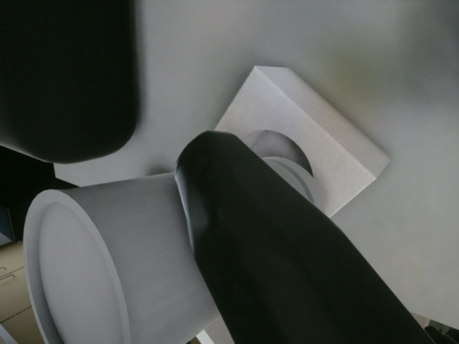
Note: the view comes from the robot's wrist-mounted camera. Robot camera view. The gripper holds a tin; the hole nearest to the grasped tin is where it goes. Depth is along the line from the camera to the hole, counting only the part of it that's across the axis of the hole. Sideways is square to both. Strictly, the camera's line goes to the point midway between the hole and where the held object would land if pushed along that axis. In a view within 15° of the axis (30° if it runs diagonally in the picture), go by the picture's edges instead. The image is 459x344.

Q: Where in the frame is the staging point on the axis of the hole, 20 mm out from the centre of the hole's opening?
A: x=245, y=189
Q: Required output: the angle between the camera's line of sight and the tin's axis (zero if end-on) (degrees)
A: 31
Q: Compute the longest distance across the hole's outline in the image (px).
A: 98
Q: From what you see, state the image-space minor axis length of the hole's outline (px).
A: 82
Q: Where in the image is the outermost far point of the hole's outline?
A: x=235, y=199
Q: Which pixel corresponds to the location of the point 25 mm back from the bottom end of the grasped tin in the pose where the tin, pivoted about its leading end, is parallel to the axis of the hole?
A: x=251, y=225
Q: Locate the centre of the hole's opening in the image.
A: x=266, y=178
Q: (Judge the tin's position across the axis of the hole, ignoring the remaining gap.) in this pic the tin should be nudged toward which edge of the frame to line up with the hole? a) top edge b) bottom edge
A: a
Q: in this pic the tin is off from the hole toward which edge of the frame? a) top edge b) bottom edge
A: b
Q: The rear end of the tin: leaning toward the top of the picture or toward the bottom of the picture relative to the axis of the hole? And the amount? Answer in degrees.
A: 7° up
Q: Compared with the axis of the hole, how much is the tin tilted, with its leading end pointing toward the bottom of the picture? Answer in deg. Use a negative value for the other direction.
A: 7
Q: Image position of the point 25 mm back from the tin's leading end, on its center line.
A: x=249, y=217
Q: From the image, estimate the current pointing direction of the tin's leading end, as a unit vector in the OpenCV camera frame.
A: [0.61, -0.12, 0.79]
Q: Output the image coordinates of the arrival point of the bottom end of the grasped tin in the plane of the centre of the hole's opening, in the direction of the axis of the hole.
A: x=282, y=202
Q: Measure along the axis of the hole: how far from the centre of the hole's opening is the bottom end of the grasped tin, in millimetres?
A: 4 mm
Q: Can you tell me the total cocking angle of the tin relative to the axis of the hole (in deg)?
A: 7
